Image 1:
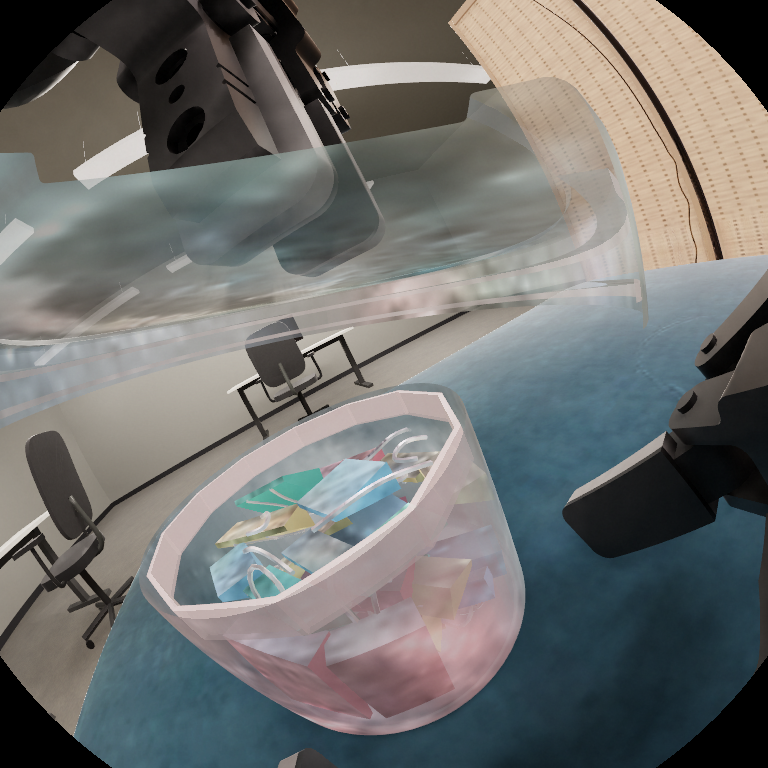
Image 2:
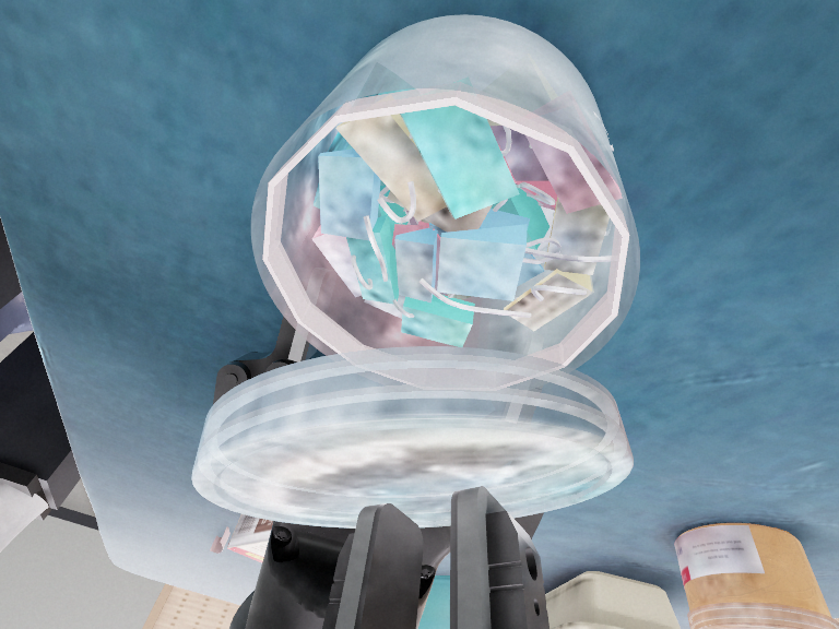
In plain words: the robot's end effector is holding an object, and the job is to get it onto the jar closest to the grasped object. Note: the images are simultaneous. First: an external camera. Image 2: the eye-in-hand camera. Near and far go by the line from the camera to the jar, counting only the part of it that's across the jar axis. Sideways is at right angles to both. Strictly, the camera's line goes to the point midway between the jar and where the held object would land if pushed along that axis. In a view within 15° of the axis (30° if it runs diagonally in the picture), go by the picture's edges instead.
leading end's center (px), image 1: x=278, y=347
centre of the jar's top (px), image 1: x=287, y=473
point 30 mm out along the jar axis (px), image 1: x=230, y=372
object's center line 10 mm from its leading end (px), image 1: x=268, y=289
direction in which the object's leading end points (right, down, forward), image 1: [0.16, 0.97, 0.21]
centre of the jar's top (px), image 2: x=434, y=286
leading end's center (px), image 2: x=414, y=444
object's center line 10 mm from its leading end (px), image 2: x=415, y=484
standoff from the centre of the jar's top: 29.4 mm
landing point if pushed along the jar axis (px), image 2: x=431, y=358
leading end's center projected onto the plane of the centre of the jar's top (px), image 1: x=354, y=488
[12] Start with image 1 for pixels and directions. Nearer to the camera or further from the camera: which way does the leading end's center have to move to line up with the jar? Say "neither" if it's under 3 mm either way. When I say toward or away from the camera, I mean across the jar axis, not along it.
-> further
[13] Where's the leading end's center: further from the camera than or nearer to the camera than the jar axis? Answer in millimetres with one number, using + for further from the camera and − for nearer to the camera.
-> -27.9
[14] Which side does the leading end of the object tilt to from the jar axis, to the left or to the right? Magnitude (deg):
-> 15° left
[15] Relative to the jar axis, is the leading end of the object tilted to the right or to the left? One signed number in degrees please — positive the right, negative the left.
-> -15
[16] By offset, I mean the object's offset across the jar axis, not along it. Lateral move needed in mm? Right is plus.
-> -11.0 mm
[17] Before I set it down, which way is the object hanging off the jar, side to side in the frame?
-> Right
